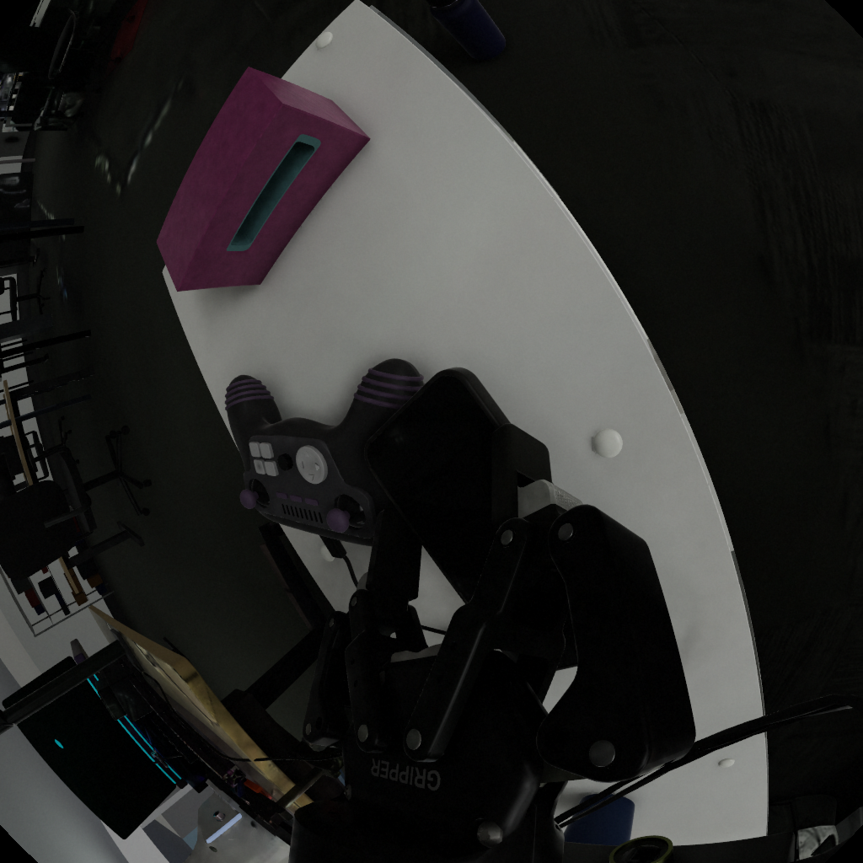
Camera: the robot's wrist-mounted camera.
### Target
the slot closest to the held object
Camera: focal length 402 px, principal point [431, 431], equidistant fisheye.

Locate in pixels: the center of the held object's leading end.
[404, 407]
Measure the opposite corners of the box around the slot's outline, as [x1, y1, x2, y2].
[229, 140, 317, 245]
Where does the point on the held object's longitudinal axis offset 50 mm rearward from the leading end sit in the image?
[474, 508]
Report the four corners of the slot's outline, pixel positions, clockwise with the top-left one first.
[297, 140], [317, 147], [249, 245], [229, 245]
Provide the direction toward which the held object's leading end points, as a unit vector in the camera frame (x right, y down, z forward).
[-0.57, -0.81, 0.11]
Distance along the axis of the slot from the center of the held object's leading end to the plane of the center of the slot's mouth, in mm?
136 mm
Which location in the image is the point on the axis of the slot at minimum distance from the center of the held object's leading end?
[410, 405]
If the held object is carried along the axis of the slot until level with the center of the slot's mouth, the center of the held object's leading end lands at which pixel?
[260, 192]
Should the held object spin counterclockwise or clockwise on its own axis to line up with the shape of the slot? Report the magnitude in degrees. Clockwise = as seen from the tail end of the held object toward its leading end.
Clockwise, 4 degrees
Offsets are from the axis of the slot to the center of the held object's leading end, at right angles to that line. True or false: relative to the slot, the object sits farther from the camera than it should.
False
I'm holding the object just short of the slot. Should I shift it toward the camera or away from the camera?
I should shift it away from the camera.
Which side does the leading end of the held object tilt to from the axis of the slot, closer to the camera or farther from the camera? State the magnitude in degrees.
Farther, 5 degrees
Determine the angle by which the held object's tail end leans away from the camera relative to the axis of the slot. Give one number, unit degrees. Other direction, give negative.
-5
